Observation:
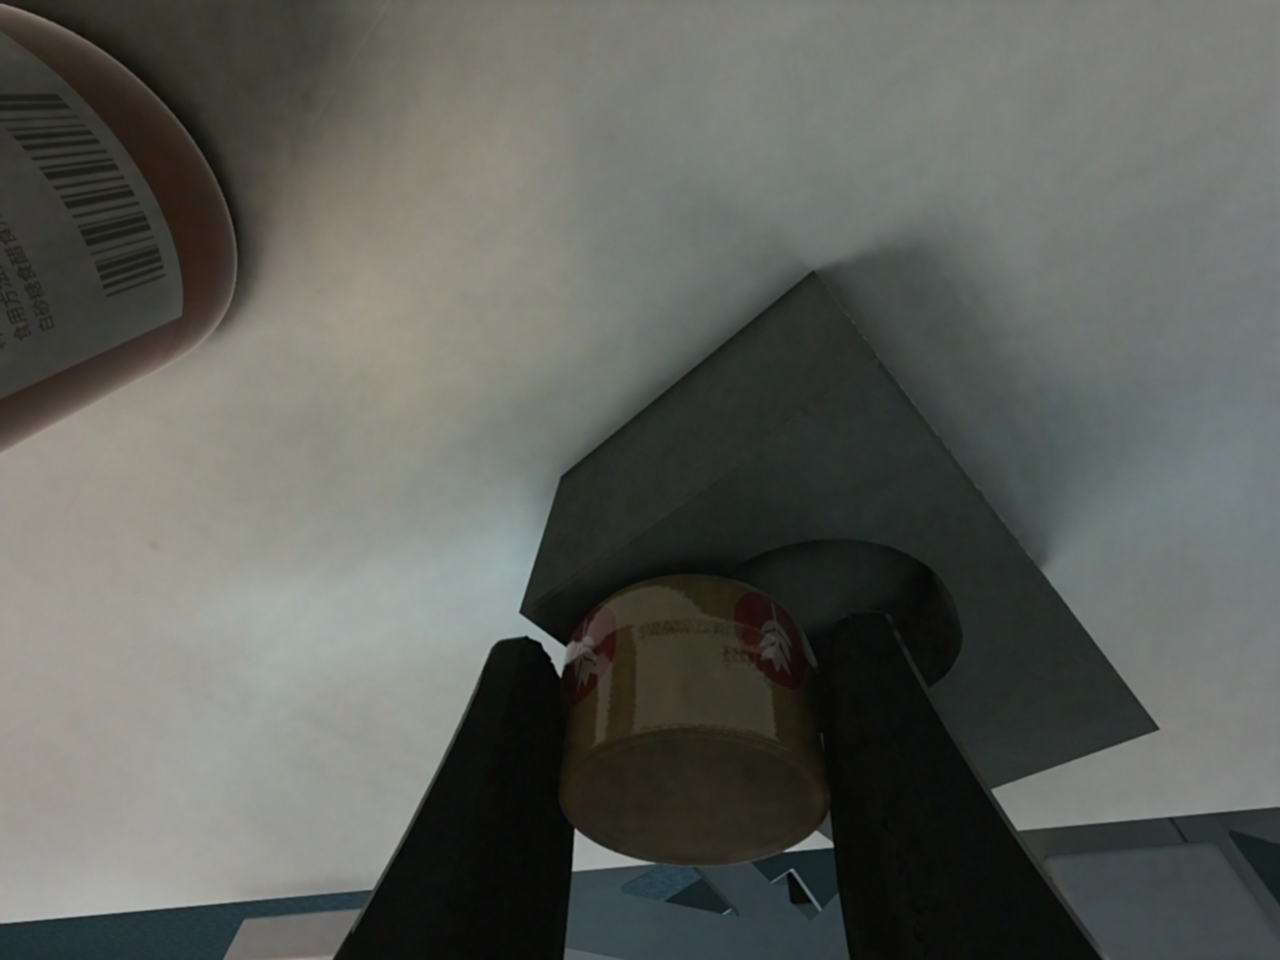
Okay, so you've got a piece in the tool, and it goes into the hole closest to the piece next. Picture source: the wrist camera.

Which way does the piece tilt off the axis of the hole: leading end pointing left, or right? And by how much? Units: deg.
0°
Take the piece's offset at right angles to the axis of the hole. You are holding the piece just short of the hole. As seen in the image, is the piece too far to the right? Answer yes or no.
No
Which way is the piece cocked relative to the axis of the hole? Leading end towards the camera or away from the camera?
towards
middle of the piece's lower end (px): (688, 660)
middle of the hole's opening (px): (816, 648)
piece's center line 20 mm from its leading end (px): (692, 796)
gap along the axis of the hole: 1 mm
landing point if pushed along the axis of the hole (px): (688, 652)
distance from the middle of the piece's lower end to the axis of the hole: 19 mm
